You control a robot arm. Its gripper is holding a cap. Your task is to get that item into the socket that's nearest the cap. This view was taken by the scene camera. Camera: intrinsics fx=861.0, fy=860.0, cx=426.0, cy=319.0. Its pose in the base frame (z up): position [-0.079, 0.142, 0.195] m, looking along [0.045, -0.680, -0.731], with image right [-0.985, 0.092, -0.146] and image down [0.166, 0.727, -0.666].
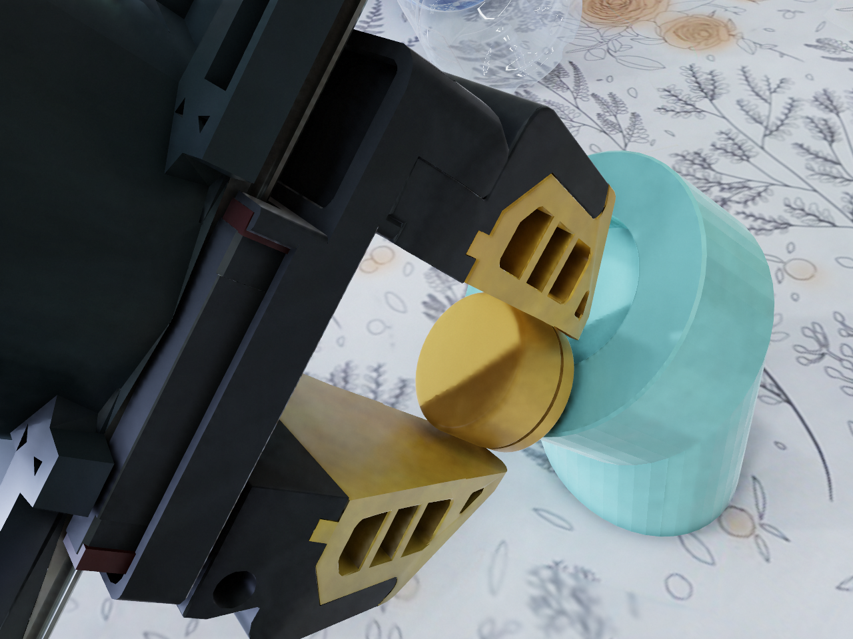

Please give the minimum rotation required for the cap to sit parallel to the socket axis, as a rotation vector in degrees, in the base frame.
[0, 1, 0]
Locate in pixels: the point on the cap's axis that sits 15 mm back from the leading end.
(468, 361)
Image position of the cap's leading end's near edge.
(564, 410)
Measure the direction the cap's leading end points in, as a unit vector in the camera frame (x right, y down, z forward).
[0.71, 0.33, 0.62]
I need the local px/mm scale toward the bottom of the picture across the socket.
4.7
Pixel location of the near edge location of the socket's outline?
(628, 312)
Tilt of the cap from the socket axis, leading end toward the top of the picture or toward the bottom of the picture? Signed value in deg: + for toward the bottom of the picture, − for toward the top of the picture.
1
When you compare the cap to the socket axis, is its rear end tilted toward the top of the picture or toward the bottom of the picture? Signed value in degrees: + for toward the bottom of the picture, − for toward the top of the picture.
-1
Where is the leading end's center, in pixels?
(517, 383)
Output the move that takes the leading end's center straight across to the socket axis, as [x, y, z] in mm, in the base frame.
[-12.0, -14.9, 12.2]
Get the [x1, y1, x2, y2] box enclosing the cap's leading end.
[465, 316, 575, 452]
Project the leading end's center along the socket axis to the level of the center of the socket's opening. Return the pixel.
(526, 387)
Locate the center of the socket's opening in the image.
(567, 288)
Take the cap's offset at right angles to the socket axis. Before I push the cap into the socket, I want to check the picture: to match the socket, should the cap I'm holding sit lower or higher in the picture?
higher
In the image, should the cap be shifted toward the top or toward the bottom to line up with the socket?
Toward the top
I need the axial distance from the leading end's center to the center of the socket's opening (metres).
0.0031 m
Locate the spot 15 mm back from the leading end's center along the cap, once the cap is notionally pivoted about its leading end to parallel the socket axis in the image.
(467, 362)
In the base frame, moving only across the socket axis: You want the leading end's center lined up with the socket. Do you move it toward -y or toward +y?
-y
